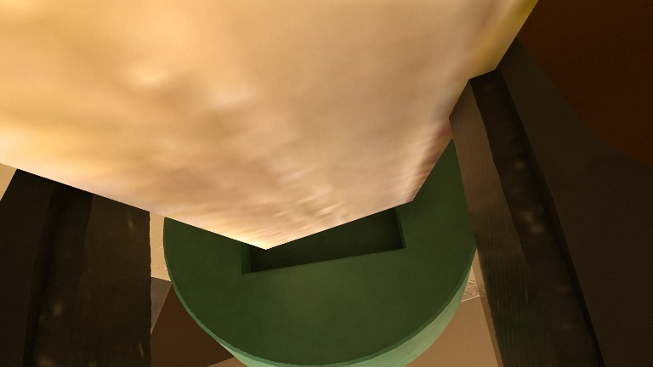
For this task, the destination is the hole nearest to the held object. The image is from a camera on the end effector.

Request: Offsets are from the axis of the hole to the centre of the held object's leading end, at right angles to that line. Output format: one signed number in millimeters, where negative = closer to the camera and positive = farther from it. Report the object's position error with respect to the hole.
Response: 3.1
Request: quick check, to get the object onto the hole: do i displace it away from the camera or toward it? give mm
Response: toward the camera, 3.1 mm
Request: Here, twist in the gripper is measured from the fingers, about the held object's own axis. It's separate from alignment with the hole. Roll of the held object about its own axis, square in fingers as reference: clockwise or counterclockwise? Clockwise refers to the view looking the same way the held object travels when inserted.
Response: Counterclockwise
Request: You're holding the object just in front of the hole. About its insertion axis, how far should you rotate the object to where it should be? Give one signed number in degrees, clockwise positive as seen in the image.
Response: +9°
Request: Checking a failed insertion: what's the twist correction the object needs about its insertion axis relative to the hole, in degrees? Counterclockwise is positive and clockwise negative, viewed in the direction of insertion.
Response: -9°
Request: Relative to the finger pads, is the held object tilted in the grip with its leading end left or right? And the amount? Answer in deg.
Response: 0°
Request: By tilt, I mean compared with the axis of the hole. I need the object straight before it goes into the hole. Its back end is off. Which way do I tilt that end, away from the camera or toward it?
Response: Away from the camera.
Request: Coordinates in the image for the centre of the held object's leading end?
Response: (321, 170)
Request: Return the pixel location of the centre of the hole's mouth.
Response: (316, 204)
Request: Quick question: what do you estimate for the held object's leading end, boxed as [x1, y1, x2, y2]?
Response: [233, 95, 412, 249]
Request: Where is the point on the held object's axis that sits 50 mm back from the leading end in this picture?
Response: (303, 123)
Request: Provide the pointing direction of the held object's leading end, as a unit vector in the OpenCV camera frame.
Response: [0.07, 0.18, 0.98]
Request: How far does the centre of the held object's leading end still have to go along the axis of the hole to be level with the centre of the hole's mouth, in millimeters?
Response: 13.8 mm
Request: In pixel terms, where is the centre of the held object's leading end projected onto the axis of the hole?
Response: (309, 182)
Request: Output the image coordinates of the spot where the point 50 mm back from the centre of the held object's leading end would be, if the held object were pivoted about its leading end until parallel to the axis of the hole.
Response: (290, 52)
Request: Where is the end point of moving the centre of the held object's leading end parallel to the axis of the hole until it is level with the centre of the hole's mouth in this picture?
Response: (326, 193)
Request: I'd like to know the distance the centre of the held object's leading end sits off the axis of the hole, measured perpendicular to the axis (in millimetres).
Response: 5.2 mm
